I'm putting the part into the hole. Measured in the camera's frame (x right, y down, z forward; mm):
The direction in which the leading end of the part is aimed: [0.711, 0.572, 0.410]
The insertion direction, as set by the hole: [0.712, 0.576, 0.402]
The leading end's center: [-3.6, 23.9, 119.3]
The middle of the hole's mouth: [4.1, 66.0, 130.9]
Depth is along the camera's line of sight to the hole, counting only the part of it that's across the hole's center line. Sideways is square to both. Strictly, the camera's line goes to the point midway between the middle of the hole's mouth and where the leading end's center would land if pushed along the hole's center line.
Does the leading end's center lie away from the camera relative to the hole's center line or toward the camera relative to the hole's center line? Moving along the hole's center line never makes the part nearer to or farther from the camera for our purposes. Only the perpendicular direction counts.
Toward
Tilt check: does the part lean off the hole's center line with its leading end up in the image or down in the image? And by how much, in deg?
Up, 0.3°
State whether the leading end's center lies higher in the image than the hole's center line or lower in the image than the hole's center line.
Higher
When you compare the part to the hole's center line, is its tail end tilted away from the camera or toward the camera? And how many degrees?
Toward, 0.4°
